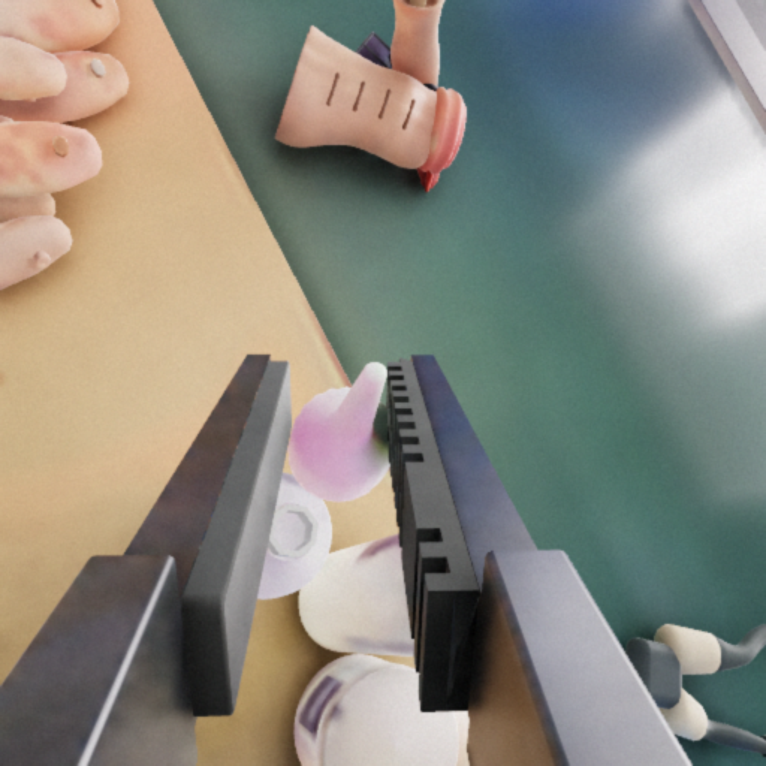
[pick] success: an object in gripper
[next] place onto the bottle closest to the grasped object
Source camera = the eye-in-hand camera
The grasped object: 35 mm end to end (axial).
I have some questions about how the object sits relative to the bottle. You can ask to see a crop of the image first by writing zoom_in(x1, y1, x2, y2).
zoom_in(210, 280, 570, 640)
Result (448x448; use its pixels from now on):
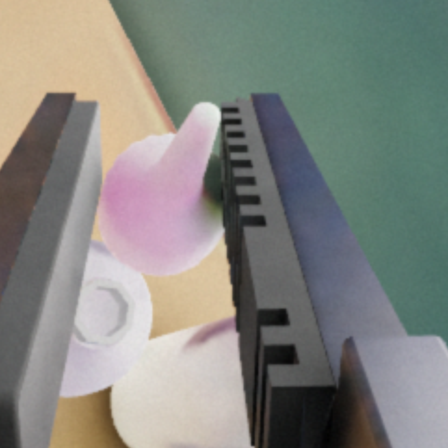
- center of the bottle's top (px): [104, 311]
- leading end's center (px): [158, 216]
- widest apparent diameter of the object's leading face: 123 px
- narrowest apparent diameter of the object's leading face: 119 px
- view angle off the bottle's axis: 14.6°
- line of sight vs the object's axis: 17.2°
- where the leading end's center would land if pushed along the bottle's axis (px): [74, 259]
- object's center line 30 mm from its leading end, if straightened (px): [253, 167]
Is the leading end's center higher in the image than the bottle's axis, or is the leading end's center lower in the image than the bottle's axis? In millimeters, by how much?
higher, 10 mm
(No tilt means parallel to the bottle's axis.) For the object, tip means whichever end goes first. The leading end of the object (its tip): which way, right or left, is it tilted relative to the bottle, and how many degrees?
Right, 11.6°
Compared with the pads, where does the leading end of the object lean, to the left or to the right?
left
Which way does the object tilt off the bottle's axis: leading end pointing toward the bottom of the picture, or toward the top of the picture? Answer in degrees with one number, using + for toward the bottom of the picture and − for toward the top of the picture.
6.1
